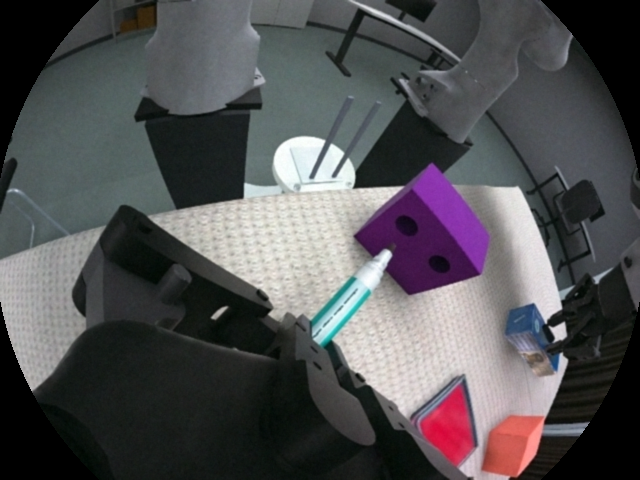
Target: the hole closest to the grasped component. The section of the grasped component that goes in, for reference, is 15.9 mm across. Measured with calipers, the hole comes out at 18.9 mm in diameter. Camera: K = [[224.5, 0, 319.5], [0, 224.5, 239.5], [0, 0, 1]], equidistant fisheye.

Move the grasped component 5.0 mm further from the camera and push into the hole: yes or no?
No. Swing the grasped component's tail end 3° to the right and 11° nearer to the camera, pivoting on its leading end. Then make that move, and push it straight in.
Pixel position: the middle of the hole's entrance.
[406, 226]
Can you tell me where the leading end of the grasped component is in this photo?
[394, 244]
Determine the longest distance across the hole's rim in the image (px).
25 px
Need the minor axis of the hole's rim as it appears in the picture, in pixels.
18 px
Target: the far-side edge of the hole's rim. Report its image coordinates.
[401, 233]
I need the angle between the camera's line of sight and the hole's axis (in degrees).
44°
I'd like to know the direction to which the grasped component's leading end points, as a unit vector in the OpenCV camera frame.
[0.68, -0.67, 0.30]
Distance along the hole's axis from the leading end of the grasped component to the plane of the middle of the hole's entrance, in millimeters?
26.2 mm
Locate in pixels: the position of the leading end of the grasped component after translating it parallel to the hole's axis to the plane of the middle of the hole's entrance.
[409, 222]
